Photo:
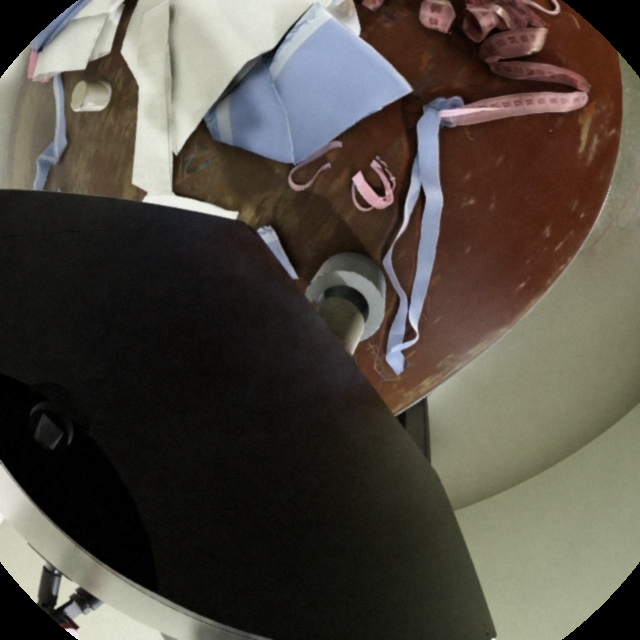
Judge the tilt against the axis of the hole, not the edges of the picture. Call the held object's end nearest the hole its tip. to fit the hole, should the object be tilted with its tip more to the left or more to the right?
left
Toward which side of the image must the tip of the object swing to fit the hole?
Left
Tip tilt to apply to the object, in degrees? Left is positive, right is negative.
+8°
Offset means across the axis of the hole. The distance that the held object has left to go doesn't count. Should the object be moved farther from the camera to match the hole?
No
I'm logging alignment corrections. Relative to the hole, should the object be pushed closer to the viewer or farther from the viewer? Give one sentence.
It should be pushed closer to the viewer.
